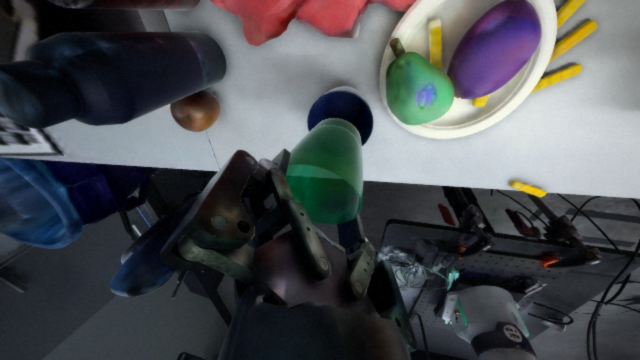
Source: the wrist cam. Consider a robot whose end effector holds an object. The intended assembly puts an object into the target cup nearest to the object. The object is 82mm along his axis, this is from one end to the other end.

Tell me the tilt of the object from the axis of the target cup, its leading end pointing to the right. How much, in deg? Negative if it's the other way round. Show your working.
Leading end at (336, 138)
50 mm back along its center line: (325, 172)
If it were straight, that would be at (330, 162)
The difference has a component of 3.0 px to the left
At about 1.11 px/mm, that's 3.0 / 1.11 = 2.7 mm
Its back end leans asin(2.7 / 50) = 3° that way, so its leading end points to the right
Answer: +3
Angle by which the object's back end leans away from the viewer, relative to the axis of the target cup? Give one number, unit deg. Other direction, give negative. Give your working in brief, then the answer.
Leading end at (336, 138)
50 mm back along its center line: (325, 172)
If it were straight, that would be at (330, 162)
The difference has a component of 11.4 px away from the viewer
At about 0.93 px/mm, that's 11.4 / 0.93 = 12.3 mm
Its back end leans asin(12.3 / 50) = 14° that way, so its leading end points toward the viewer
Answer: +14
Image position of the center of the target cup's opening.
(339, 125)
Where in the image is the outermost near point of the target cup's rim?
(348, 92)
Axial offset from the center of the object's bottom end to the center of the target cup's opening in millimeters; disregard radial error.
Hard to tell at this size: roughly 27 to 55 mm. A closer look would settle it.
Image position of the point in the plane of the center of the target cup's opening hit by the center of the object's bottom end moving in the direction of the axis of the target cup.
(340, 125)
